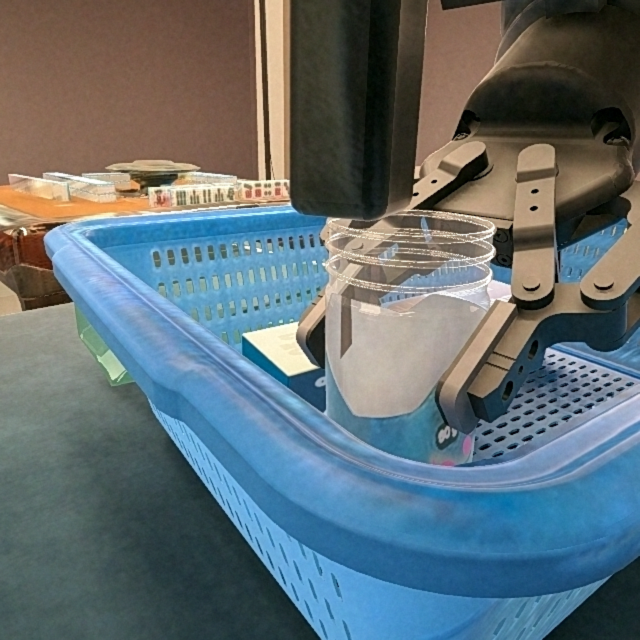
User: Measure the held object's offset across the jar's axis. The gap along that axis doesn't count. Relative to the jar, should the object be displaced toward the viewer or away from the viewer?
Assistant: Away from the viewer

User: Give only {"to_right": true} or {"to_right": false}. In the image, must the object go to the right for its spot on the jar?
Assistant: {"to_right": true}

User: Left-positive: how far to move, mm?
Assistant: -18 mm

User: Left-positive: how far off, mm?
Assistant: 18 mm
